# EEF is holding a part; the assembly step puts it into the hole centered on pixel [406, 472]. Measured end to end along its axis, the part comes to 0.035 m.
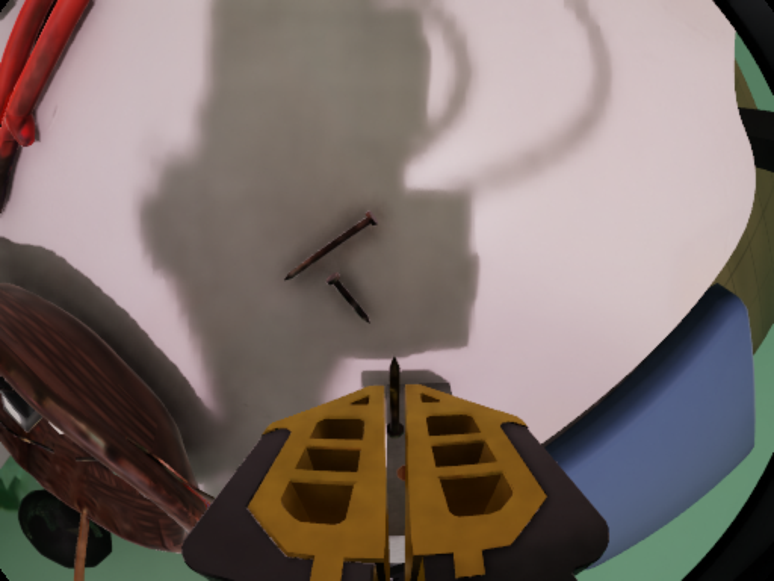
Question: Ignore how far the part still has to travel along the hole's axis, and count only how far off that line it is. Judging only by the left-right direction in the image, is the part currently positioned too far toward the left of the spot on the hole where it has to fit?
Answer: Yes
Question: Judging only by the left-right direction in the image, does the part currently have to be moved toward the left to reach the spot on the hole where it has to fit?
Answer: No
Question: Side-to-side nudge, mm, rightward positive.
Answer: 4 mm
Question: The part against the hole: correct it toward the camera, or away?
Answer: toward the camera
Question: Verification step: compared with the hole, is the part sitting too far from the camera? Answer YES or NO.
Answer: YES
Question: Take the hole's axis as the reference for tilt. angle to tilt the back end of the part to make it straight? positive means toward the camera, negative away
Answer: -7°
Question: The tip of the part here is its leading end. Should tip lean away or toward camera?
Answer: toward
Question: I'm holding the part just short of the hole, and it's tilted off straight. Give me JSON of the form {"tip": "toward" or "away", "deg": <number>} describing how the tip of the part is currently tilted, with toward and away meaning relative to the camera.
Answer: {"tip": "away", "deg": 7}
